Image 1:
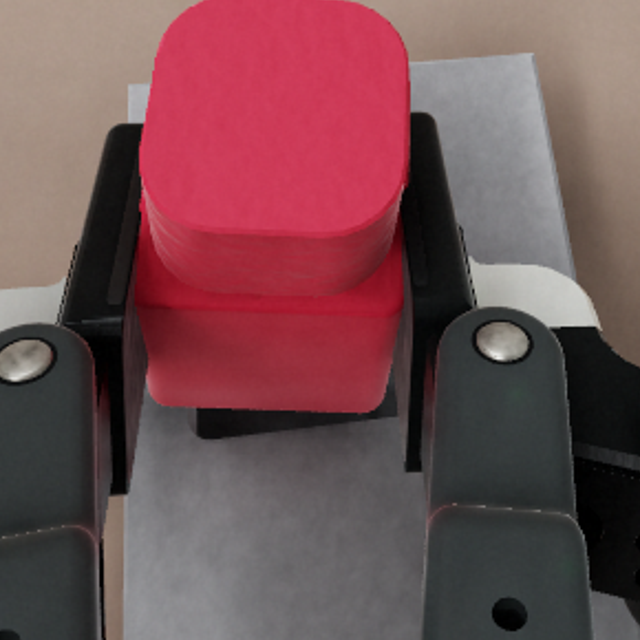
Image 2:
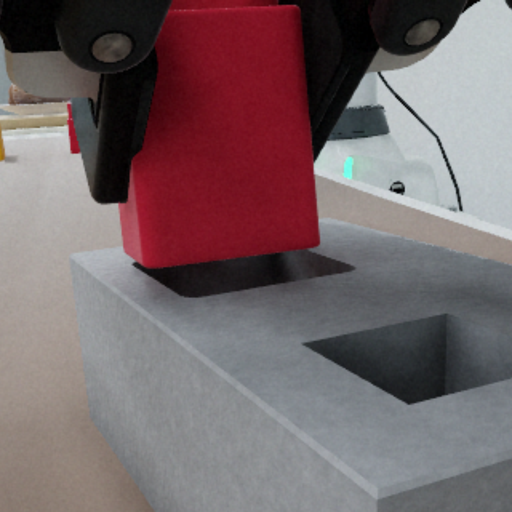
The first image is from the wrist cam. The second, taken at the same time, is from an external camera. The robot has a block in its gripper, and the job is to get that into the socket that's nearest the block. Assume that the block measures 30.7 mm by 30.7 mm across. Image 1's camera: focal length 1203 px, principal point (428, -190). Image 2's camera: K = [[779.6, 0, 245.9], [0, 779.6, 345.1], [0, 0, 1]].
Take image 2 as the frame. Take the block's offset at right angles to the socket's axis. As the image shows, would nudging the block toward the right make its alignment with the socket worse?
No
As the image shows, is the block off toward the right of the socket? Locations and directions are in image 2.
No
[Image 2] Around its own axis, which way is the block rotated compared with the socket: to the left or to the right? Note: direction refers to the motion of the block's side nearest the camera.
Left
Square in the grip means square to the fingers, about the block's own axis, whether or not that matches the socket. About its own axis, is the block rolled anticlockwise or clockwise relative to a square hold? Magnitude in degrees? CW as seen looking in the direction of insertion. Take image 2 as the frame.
Clockwise, 4.3 deg
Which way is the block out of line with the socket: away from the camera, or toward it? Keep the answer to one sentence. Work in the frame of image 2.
It is out of line toward the camera.
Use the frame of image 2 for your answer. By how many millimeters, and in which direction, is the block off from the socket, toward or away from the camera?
1 mm toward the camera
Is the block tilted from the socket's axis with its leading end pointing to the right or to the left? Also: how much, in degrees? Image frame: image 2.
Right, 2.0 deg
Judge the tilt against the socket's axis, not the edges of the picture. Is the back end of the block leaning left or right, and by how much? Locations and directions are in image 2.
Left, 2.0°
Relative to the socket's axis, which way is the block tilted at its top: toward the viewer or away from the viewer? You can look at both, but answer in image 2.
Away
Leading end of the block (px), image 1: (276, 289)
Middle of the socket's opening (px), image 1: (305, 296)
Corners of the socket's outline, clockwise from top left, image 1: (183, 189), (408, 168), (436, 411), (187, 442)
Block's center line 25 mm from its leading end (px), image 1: (277, 219)
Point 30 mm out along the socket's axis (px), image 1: (312, 238)
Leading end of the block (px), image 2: (216, 250)
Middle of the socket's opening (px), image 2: (238, 265)
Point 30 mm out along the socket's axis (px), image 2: (228, 95)
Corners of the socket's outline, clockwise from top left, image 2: (127, 262), (278, 240), (363, 269), (186, 299)
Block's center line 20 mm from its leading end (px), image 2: (204, 137)
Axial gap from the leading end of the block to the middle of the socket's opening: 3 mm
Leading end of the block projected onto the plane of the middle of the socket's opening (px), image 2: (217, 268)
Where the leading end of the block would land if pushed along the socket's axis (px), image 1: (276, 295)
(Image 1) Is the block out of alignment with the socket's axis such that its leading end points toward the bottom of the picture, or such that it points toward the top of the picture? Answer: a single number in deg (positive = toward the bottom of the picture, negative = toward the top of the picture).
5.8
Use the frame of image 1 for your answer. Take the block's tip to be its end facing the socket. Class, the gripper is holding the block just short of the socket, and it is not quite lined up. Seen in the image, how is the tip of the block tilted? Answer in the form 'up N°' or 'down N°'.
down 5.8°
